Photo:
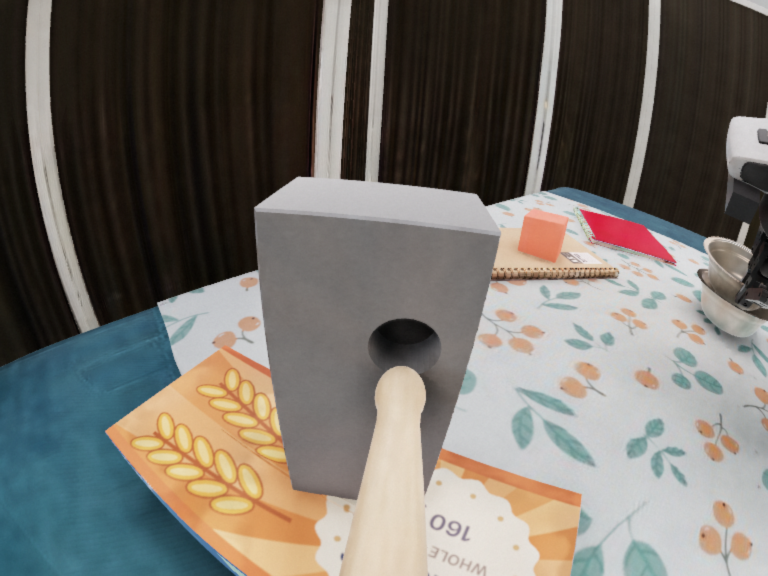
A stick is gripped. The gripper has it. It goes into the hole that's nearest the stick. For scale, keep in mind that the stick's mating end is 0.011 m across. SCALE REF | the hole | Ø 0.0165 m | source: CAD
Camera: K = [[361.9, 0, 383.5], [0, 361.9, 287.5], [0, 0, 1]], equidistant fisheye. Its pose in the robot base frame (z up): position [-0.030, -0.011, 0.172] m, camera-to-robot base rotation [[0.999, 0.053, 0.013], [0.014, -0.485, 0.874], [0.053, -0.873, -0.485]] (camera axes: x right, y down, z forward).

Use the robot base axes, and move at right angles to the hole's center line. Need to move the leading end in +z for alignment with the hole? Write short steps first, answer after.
Move right ≈ 0.2 mm, along [1.00, -0.06, 0.04]
Move away from the camera ≈ -5.7 mm, along [0.04, 0.00, -1.00]
z: 0.2 × 0.04 + -5.7 × -1.0 = 5.7 mm
So: Yes
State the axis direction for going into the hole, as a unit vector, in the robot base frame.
[0.06, 1.00, 0.00]
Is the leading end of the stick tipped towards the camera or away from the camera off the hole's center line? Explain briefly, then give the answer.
Leading end at [402, 370]
30 mm back along its center line: [392, 493]
If it were straight, that would be at [394, 483]
The difference has a component of 10.4 px away from the camera
At about 2.66 px/mm, that's 10.4 / 2.66 = 3.9 mm
Its tail end leans asin(3.9 / 30) = 7° that way, so its leading end points towards the camera
So: Towards
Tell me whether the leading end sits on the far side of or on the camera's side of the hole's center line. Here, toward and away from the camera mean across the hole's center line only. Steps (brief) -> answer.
Leading end at [402, 370], hole at [404, 349]
Gap along the axis ≈ 0.9 mm
Pushed straight in, it lands at [402, 368]
Its miss has a component of 19.1 px away from the camera
Scale that way ≈ 3.34 px/mm
Offset = 19.1 / 3.34 = 5.7 mm
So: Far side
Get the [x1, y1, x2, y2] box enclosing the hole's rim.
[367, 318, 441, 376]
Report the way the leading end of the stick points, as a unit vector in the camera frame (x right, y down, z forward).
[0.09, -0.59, 0.80]
